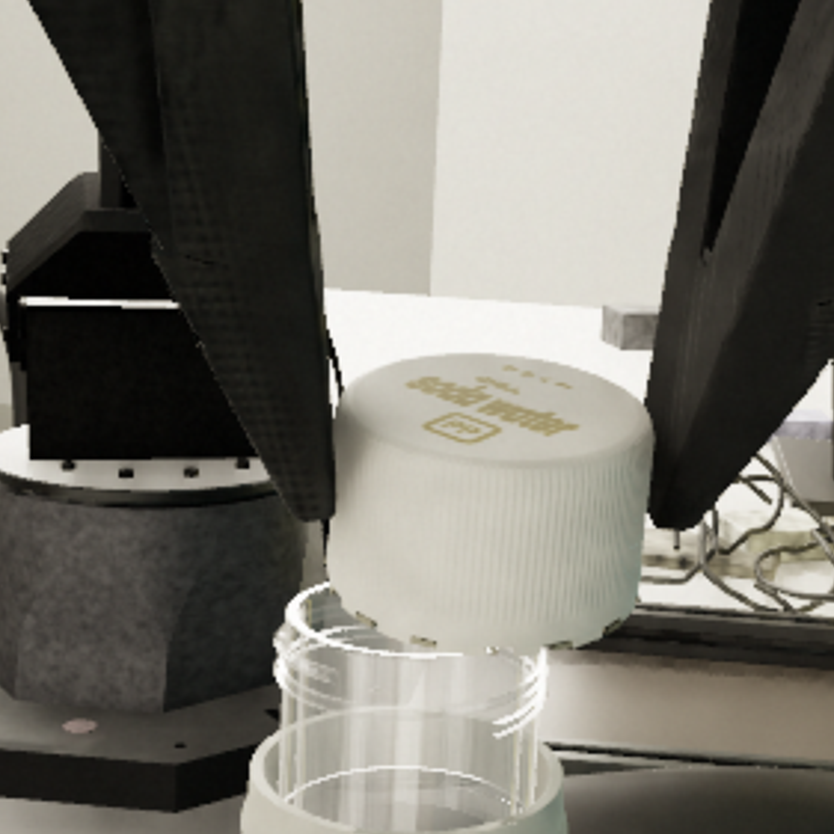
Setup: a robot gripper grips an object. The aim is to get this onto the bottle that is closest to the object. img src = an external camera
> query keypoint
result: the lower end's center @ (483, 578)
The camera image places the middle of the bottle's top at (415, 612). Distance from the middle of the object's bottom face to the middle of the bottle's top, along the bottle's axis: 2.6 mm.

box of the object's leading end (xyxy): [324, 511, 639, 659]
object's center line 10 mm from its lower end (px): (490, 484)
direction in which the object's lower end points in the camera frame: [-0.08, 0.91, 0.40]
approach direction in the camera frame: [-0.06, 0.97, 0.24]
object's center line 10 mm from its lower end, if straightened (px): (489, 478)
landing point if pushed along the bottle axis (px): (482, 603)
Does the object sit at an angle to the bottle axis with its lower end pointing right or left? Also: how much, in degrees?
1 degree left
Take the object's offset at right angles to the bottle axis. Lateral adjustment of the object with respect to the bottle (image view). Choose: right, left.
Left
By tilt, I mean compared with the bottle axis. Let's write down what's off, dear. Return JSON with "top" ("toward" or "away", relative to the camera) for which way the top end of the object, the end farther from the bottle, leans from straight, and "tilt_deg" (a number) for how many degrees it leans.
{"top": "toward", "tilt_deg": 10}
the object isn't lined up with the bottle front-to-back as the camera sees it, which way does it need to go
forward, toward the camera
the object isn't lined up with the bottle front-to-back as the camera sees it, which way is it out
back, away from the camera
